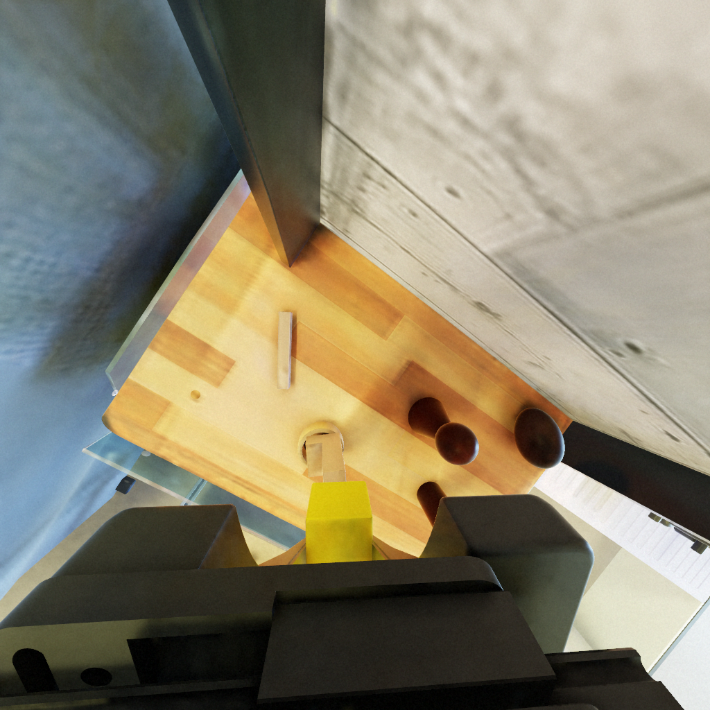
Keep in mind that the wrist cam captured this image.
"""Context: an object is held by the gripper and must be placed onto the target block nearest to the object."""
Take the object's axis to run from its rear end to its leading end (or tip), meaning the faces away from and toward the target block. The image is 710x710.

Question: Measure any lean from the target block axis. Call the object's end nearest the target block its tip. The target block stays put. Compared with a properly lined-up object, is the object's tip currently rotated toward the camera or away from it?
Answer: The tip is rotated 4° away from the camera.

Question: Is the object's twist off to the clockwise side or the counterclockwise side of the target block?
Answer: clockwise

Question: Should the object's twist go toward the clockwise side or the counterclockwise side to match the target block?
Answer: counterclockwise

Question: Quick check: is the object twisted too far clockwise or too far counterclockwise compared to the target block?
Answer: clockwise

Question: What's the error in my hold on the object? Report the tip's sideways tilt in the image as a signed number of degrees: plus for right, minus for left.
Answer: 4°
